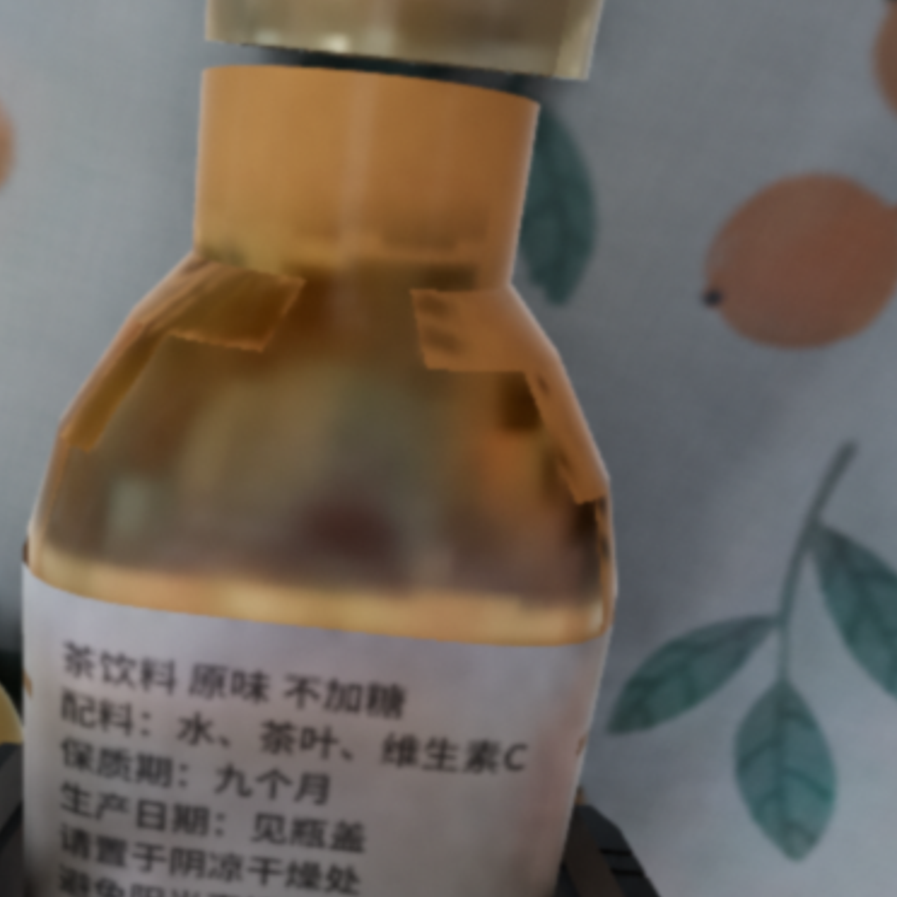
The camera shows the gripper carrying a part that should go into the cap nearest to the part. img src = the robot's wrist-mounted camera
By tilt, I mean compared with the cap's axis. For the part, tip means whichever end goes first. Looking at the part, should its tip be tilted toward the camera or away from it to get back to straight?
toward
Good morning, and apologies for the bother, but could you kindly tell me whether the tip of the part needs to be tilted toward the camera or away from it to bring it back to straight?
Toward
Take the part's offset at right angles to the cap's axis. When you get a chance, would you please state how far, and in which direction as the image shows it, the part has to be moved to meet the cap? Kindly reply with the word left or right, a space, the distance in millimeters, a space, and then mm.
right 2.2 mm
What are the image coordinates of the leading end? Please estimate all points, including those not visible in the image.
(369, 91)
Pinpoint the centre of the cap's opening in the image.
(394, 60)
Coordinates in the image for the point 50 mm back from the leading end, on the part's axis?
(322, 527)
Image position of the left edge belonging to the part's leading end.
(205, 75)
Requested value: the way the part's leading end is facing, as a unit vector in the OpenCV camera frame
[0.10, -0.96, -0.28]
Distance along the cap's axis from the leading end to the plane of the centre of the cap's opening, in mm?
3.3 mm
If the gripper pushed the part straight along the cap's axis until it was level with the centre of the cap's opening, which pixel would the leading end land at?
(373, 57)
